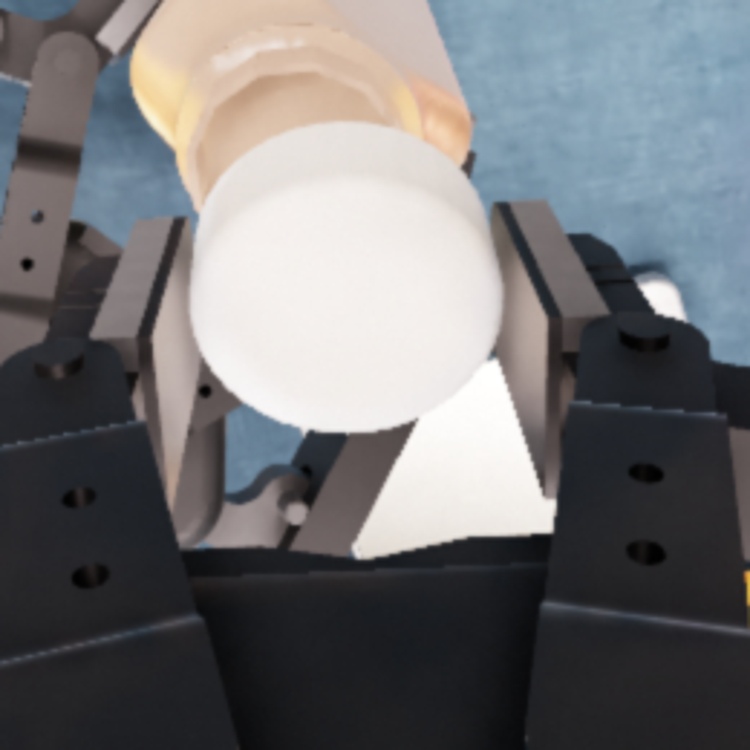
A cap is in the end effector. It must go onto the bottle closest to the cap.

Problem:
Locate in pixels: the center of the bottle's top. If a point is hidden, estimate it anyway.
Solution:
(298, 169)
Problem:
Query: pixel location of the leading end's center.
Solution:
(343, 249)
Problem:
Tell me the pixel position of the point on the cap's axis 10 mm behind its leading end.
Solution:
(345, 293)
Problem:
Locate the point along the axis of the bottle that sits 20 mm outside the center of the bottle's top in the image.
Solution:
(295, 218)
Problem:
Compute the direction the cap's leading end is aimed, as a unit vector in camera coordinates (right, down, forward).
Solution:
[-0.01, -0.50, 0.87]
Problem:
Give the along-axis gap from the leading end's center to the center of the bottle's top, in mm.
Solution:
24.2
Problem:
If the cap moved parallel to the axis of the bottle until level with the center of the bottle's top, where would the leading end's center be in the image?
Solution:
(340, 186)
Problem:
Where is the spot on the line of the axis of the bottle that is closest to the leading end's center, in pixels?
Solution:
(294, 230)
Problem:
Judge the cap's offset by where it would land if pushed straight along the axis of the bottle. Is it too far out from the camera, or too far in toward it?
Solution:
Too far out from the camera, 2.8 mm.
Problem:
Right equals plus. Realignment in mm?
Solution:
-6.8 mm
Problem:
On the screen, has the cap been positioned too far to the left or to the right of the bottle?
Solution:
It has been positioned too far to the right.
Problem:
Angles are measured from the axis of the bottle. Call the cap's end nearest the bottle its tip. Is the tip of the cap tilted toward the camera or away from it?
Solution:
toward
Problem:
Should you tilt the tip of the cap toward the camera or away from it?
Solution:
away
